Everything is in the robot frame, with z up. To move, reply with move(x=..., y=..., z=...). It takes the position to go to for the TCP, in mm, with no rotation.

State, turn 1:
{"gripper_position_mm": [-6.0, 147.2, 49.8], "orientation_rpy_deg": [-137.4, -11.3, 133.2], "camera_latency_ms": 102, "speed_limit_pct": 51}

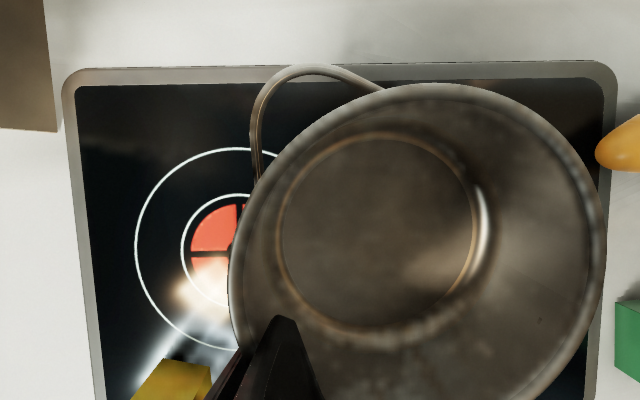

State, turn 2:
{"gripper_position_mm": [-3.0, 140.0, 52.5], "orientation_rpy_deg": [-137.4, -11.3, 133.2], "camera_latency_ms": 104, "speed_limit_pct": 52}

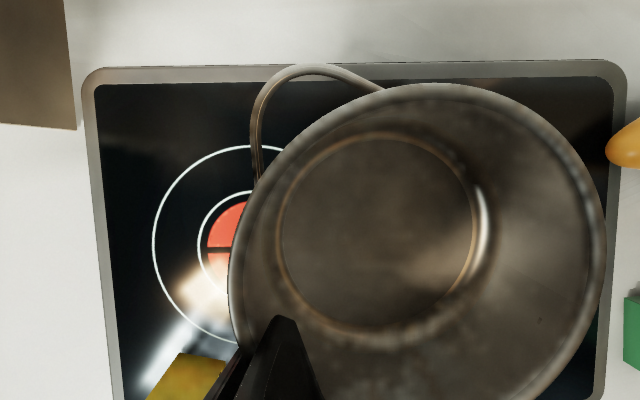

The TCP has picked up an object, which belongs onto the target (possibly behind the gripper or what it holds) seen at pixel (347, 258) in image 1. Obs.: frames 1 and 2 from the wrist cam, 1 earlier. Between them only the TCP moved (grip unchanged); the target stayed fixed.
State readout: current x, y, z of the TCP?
[-3.0, 140.0, 52.5]

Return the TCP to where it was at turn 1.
move(x=-6.0, y=147.2, z=49.8)

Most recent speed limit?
52%

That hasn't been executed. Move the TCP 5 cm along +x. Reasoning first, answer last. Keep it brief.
Now at [-3.0, 140.0, 52.5]
Move by [50.0, 0.0, 0.0]
x: -3.0 + 50.0 = 47.0
y: 140.0 + 0.0 = 140.0
z: 52.5 + 0.0 = 52.5
=> move(x=47.0, y=140.0, z=52.5)
